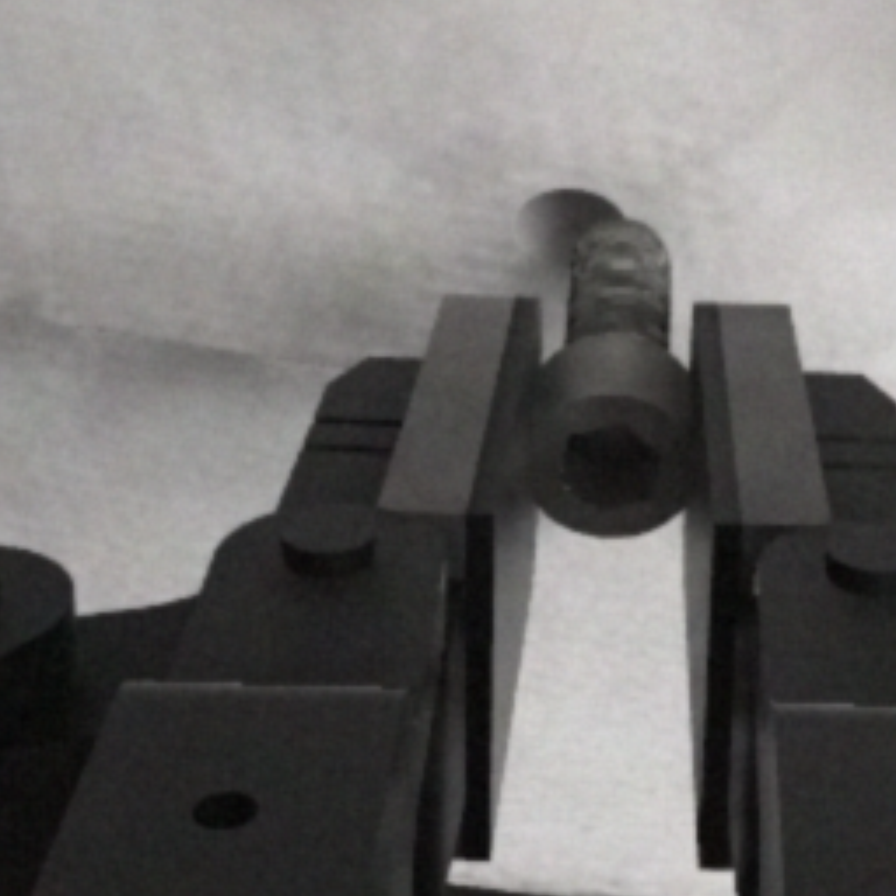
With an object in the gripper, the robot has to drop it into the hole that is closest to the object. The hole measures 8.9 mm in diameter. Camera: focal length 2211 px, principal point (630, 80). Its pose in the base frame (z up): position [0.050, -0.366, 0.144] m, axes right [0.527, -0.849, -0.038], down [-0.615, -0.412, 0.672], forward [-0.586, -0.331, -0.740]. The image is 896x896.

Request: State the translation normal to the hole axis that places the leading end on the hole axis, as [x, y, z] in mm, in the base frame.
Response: [-1.9, 3.9, 0.0]
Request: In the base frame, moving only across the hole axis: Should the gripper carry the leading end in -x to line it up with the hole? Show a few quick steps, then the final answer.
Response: Move right ≈ -4.3 mm, along [0.48, -0.88, 0.00]
Move away from the camera ≈ -0.2 mm, along [-0.88, -0.48, 0.00]
x: -4.3 × 0.48 + -0.2 × -0.88 = -1.9 mm
=> yes
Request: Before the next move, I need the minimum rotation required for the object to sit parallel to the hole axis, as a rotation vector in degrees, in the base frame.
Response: [8, -14, 0]
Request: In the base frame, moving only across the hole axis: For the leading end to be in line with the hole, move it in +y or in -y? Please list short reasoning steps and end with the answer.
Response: Move right ≈ -4.3 mm, along [0.48, -0.88, 0.00]
Move away from the camera ≈ -0.2 mm, along [-0.88, -0.48, 0.00]
y: -4.3 × -0.88 + -0.2 × -0.48 = 3.9 mm
=> +y
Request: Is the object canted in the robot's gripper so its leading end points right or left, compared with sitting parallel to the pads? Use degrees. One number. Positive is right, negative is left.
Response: 0
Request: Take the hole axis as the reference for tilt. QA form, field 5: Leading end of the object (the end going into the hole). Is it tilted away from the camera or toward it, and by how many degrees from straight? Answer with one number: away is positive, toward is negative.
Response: 16°
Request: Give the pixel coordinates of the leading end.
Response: (622, 261)
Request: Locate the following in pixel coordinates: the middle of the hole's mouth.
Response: (570, 230)
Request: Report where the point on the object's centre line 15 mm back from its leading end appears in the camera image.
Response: (616, 365)
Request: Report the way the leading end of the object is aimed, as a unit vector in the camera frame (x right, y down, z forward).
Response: [0.03, -0.44, 0.90]
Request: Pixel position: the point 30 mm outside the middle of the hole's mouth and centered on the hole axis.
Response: (546, 536)
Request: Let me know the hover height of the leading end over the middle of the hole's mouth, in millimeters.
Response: 2.8
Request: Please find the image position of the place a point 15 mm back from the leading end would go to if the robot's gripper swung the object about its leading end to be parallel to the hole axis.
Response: (613, 407)
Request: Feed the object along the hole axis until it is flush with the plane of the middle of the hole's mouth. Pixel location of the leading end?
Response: (623, 235)
